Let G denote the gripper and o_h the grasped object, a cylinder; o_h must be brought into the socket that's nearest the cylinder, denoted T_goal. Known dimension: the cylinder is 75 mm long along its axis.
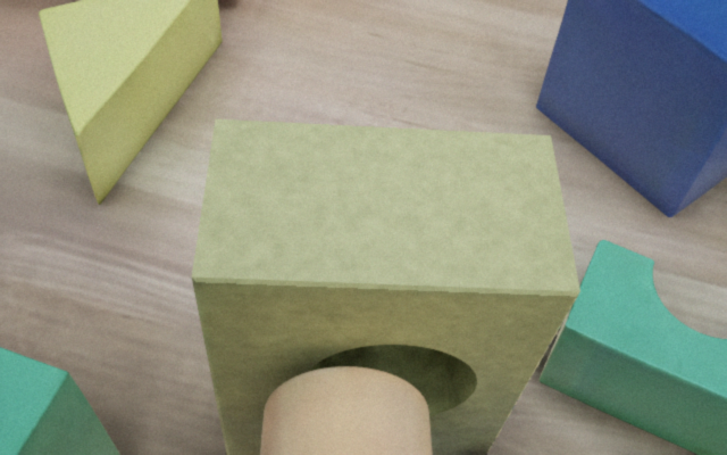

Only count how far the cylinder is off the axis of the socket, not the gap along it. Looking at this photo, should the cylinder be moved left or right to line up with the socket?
It should be moved right.
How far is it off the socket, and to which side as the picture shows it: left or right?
10 mm to the left
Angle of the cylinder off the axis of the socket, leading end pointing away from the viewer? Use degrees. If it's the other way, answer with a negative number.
9
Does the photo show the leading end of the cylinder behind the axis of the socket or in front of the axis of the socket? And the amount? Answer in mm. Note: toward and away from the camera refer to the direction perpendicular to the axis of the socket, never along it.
0 mm
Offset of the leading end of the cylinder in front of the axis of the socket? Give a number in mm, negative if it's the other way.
0
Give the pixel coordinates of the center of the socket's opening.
(389, 386)
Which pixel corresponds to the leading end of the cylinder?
(345, 413)
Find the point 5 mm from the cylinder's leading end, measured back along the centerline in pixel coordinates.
(345, 432)
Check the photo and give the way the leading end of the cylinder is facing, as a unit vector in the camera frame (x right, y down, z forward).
[0.00, -0.71, 0.70]
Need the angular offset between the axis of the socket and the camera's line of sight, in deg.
66
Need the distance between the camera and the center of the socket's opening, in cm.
19.1 cm
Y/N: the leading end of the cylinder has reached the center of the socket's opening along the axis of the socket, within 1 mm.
No
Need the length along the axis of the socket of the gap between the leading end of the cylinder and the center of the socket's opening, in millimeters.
7
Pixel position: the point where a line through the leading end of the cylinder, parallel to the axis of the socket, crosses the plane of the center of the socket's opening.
(346, 385)
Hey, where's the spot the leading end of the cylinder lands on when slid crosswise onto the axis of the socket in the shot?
(390, 413)
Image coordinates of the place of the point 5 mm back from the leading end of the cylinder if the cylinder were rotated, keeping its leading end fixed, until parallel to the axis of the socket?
(345, 434)
